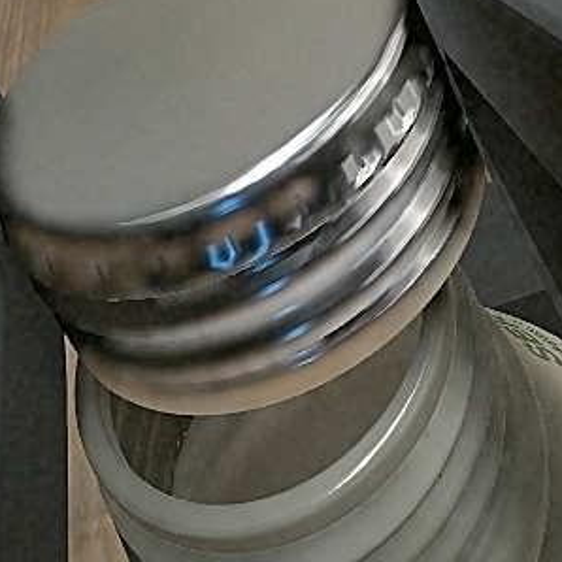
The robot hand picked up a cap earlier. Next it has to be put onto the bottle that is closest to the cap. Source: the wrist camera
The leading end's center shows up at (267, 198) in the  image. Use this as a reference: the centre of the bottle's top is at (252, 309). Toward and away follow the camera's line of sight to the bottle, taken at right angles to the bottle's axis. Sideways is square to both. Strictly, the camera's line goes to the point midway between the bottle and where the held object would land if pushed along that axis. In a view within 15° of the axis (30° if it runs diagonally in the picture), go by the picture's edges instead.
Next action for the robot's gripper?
Swing the cap's upper end 5° towards the camera, pivoting on its leading end. Move the cap 5.6 mm left and 4.7 mm towards the camera. Then push it straight on.
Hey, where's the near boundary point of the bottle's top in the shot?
(343, 490)
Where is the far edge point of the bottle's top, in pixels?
(190, 186)
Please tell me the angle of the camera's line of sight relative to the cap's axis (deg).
51
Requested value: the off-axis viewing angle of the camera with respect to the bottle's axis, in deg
41
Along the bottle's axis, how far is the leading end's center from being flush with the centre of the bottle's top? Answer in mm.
4.7 mm
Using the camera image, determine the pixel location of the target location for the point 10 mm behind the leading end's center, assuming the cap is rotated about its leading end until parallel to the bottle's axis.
(224, 117)
